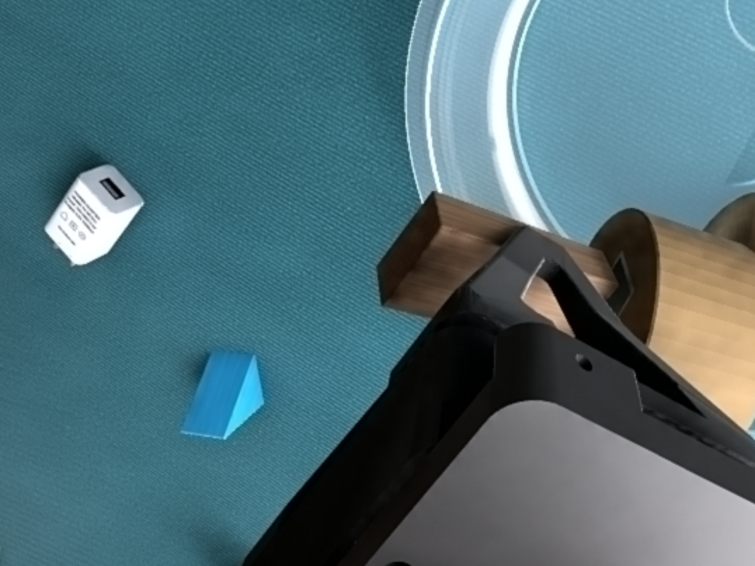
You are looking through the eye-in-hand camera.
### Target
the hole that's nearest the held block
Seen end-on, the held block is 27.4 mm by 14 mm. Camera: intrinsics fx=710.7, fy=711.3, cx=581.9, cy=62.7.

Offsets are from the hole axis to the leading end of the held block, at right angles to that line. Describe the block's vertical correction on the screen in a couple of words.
Move it down
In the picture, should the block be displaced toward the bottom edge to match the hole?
Yes
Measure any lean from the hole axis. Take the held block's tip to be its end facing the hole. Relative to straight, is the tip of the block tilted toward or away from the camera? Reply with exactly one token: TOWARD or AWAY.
AWAY
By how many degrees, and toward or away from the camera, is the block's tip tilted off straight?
18 degrees, away from the camera.
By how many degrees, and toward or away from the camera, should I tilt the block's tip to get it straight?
18 degrees, toward the camera.
